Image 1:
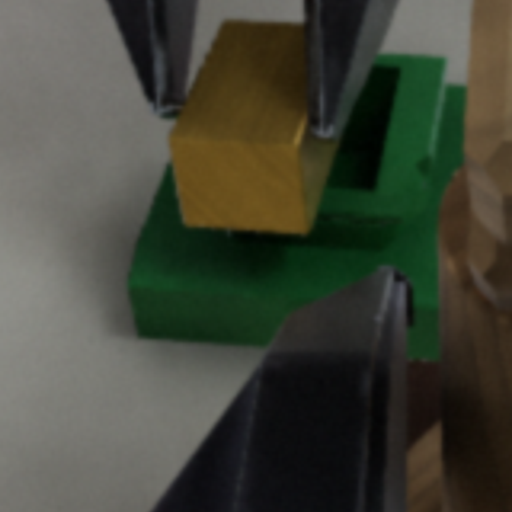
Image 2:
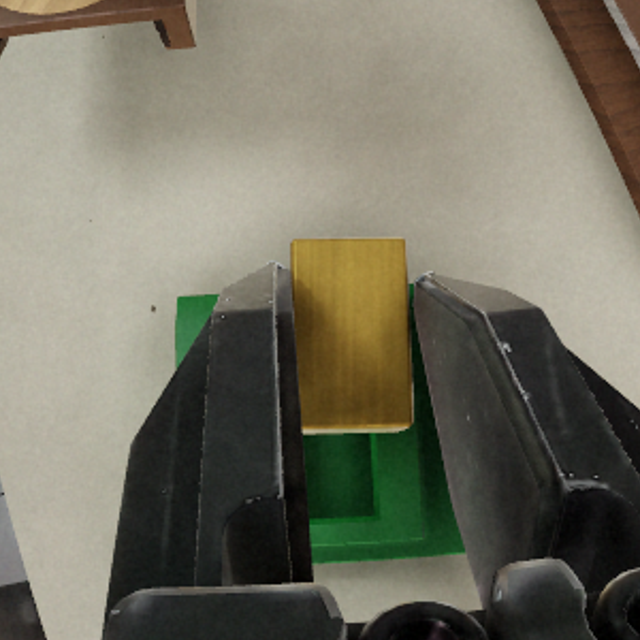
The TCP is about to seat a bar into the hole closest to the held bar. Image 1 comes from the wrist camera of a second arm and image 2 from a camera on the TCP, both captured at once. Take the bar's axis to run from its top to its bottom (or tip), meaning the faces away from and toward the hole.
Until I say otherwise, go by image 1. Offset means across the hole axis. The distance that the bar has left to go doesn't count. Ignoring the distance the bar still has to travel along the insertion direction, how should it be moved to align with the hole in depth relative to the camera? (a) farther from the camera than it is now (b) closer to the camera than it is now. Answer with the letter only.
a

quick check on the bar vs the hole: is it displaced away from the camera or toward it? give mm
toward the camera, 11.1 mm

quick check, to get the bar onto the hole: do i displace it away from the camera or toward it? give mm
away from the camera, 11.1 mm

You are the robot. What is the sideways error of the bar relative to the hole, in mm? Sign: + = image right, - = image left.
-7.7 mm

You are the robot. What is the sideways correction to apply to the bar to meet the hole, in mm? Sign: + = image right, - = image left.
+7.7 mm

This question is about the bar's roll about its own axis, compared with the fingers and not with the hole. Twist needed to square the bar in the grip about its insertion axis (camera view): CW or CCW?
CCW

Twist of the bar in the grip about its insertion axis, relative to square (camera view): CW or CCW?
CW

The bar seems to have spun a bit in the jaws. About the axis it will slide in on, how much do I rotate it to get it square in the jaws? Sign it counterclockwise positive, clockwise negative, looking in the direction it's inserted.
2.6°

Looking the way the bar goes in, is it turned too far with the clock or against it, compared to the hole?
With it
